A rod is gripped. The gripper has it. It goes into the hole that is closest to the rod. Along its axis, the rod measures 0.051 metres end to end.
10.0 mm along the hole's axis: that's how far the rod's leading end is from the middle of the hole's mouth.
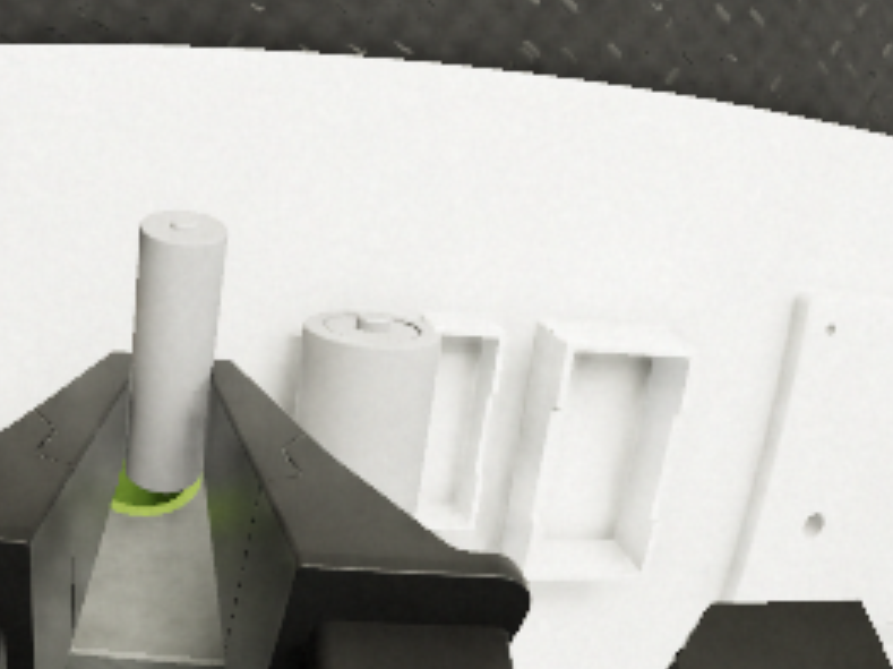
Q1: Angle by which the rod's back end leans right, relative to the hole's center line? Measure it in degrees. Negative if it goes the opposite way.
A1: 1

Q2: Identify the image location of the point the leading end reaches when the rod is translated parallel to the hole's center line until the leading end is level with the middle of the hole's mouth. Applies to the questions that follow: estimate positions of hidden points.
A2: [159, 508]

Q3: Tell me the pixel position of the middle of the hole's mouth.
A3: [141, 472]

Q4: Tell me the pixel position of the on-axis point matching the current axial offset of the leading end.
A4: [143, 435]

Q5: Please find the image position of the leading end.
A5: [162, 471]

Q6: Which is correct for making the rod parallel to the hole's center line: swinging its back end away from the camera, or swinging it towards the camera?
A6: towards

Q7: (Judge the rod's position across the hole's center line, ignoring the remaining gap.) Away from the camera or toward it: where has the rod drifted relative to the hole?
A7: Toward it

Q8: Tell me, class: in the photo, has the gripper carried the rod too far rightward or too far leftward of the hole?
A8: It has carried it too far rightward.

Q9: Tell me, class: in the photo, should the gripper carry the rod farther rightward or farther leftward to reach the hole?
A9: It should carry it farther leftward.
